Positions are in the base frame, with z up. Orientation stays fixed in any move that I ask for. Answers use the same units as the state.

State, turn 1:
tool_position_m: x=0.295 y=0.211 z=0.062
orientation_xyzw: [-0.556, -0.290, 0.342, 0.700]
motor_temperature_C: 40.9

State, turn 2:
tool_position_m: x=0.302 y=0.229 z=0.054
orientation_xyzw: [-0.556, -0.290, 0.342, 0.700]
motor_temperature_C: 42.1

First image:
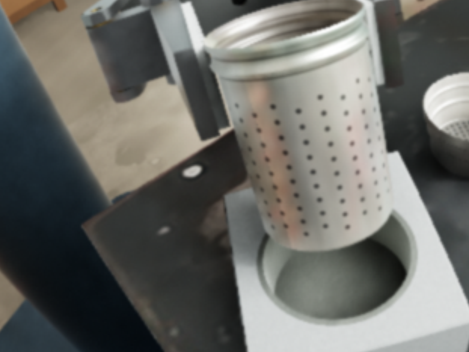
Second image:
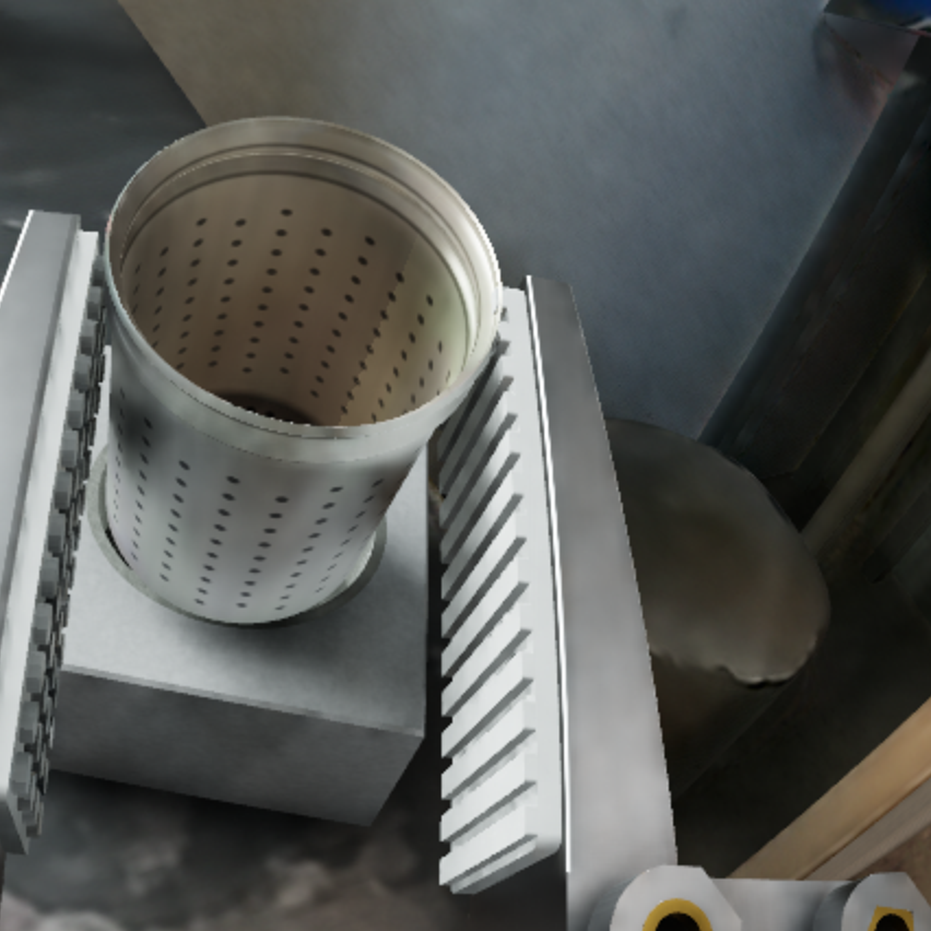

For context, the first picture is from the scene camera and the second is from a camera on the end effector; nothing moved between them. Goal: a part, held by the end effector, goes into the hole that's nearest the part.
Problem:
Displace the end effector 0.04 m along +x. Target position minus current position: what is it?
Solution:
x=0.040 y=0.000 z=0.000
